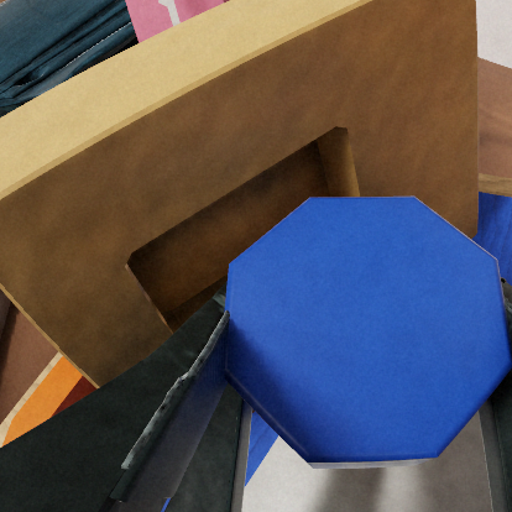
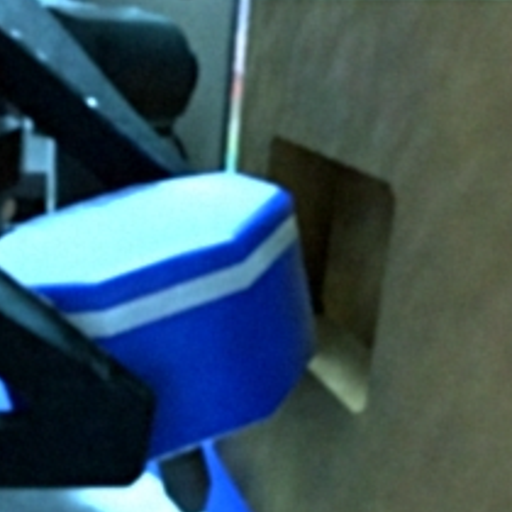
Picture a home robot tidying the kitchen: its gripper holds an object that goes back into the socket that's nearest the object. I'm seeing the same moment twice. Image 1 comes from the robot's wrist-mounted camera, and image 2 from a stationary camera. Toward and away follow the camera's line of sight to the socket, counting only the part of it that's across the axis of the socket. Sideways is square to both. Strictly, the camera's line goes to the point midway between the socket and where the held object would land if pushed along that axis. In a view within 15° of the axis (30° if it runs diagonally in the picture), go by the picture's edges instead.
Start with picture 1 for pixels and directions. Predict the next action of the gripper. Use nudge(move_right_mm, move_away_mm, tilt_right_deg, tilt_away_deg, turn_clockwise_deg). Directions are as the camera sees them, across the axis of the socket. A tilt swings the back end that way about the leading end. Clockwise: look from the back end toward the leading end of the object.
nudge(0.1, -0.3, -1, -18, 2)
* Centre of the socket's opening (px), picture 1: (262, 244)
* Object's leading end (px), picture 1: (277, 259)
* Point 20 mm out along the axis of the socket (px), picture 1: (325, 305)
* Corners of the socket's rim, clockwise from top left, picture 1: (120, 260), (345, 120), (366, 229), (187, 354)
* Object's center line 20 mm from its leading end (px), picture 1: (355, 331)
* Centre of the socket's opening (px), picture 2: (311, 260)
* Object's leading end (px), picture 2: (278, 263)
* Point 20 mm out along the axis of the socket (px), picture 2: (180, 261)
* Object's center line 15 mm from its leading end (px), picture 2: (185, 295)
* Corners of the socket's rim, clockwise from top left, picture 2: (270, 132), (398, 186), (362, 420), (253, 310)
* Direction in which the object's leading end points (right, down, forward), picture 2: [0.93, -0.34, 0.14]
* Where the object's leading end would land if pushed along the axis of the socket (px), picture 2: (311, 262)
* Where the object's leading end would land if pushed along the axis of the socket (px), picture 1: (262, 245)
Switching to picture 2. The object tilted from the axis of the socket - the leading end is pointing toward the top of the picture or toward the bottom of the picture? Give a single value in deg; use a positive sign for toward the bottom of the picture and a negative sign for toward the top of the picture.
-18
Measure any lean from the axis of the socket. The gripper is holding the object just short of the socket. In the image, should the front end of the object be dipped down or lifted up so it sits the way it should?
down
